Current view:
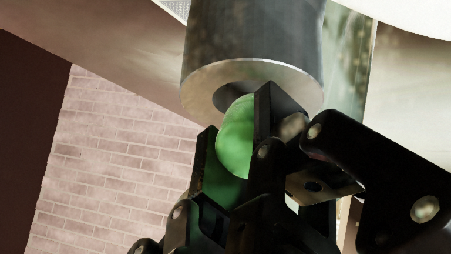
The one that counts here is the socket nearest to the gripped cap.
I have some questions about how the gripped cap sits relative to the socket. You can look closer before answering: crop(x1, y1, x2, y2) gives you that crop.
crop(130, 10, 310, 190)
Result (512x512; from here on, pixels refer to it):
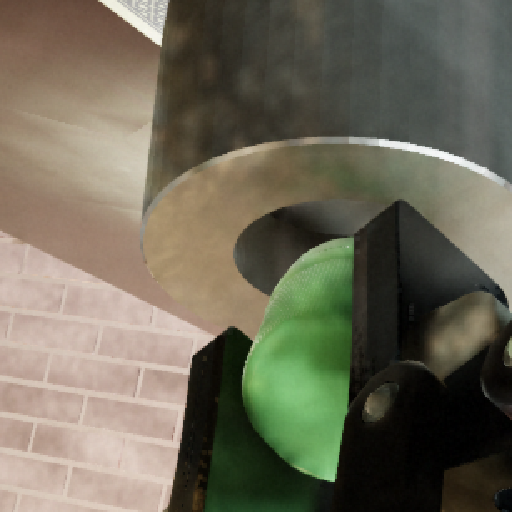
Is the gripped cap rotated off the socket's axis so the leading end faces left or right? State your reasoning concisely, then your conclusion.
Leading end at (364, 319)
20 mm back along its center line: (341, 392)
If it were straight, that would be at (360, 454)
The difference has a component of 21.5 px left
At about 7.82 px/mm, that's 21.5 / 7.82 = 2.7 mm
Its tail end leans asin(2.7 / 20) = 8° that way, so its leading end points right
Answer: Right
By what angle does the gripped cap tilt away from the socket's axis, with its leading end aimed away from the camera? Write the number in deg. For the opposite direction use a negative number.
34
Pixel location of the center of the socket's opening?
(343, 260)
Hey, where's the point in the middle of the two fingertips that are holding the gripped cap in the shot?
(346, 320)
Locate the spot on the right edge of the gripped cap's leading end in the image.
(456, 328)
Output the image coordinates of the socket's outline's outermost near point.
(345, 199)
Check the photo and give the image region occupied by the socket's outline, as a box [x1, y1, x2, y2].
[233, 199, 454, 313]
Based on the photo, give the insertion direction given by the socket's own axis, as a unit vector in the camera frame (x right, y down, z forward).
[0.06, -0.88, 0.47]
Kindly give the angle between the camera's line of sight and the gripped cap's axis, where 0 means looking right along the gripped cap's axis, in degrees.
29 degrees
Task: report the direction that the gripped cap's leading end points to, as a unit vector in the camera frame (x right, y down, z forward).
[0.20, -0.47, 0.86]
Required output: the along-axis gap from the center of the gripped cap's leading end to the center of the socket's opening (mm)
9.1 mm
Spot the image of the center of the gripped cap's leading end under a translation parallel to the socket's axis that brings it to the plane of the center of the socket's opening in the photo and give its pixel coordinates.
(366, 261)
